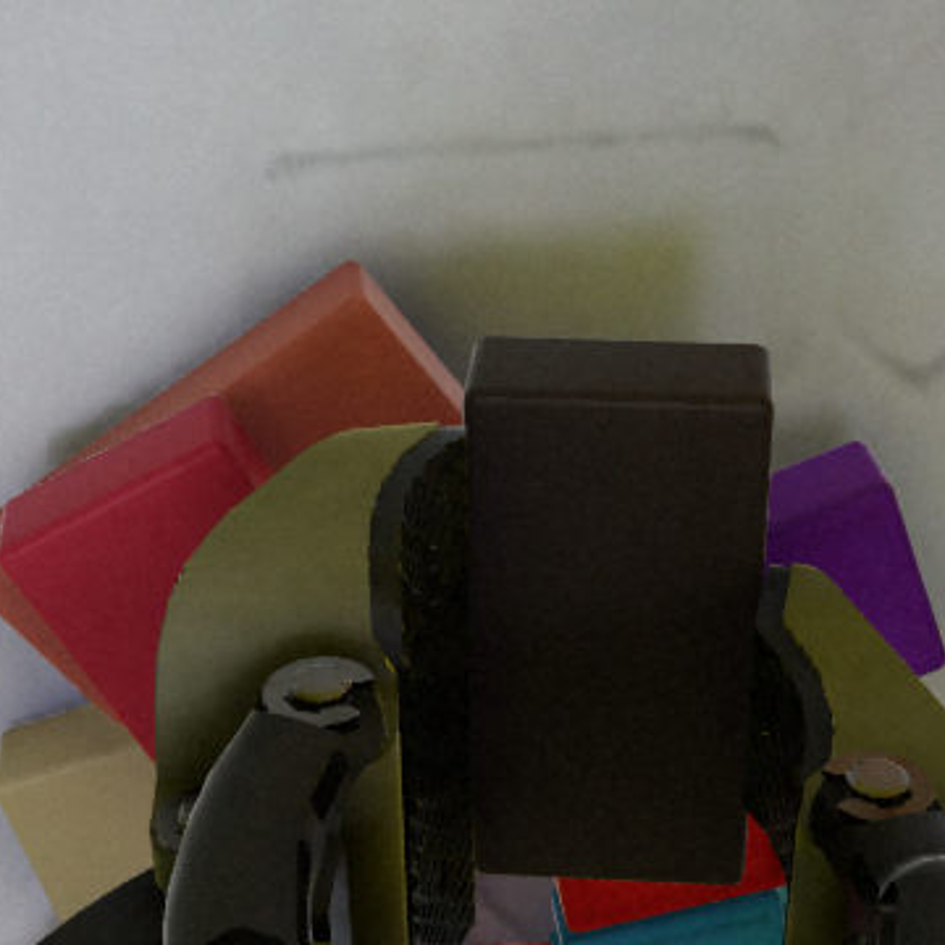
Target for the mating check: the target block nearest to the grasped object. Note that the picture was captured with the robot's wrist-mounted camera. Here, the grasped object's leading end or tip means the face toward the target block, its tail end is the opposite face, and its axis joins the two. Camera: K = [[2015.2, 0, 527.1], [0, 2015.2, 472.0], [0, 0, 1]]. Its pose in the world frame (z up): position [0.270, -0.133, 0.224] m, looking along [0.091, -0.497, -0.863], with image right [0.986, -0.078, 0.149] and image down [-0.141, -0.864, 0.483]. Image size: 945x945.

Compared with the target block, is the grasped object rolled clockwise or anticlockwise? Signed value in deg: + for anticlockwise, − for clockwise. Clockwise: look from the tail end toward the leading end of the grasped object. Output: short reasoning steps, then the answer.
Across its leading end, its midline runs from (478, 583) to (755, 593)
Matched to the target block, that would run from (480, 601) to (755, 575)
So it's rolled about 9° clockwise
So: -9

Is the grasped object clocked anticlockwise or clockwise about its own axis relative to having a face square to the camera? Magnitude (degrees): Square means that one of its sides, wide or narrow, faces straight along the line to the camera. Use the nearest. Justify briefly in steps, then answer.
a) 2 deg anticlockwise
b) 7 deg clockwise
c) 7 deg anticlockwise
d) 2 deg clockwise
Across its leading end, its midline runs from (478, 583) to (755, 593)
Square to the camera, that would run from (478, 579) to (755, 597)
So it's rolled about 2° anticlockwise
So: a

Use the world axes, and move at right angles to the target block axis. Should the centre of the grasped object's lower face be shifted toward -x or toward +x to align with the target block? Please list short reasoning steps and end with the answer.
Move to the right ≈ -0.9 mm, along [0.98, 0.22, 0.00]
Move further from the camera ≈ 24.6 mm, along [0.22, -0.98, 0.00]
x: -0.9 × 0.98 + 24.6 × 0.22 = 4.5 mm
So: +x

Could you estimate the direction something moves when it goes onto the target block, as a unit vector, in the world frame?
[0.00, 0.00, -1.00]

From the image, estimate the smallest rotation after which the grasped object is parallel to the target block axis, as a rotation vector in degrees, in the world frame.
[0, 13, 0]

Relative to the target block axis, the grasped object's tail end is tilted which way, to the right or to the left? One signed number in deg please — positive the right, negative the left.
-12

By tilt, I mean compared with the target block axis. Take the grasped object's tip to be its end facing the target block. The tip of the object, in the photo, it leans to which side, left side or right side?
right

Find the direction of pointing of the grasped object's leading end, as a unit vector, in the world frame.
[0.22, -0.01, -0.98]

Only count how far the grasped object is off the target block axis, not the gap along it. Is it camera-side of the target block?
Yes.

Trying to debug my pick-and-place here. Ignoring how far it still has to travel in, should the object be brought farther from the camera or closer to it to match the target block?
Farther

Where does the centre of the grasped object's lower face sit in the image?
(616, 588)

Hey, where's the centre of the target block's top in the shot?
(654, 722)

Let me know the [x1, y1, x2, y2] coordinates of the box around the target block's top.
[485, 475, 802, 941]

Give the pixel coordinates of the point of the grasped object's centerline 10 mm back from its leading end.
(613, 642)

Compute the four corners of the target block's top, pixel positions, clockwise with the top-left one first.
(485, 533), (752, 475), (802, 887), (567, 941)

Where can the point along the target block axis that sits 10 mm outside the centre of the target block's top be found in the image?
(672, 775)

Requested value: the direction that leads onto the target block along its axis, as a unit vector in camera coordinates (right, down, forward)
[-0.15, -0.48, 0.86]

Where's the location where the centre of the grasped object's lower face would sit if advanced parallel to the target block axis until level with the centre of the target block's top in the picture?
(603, 551)
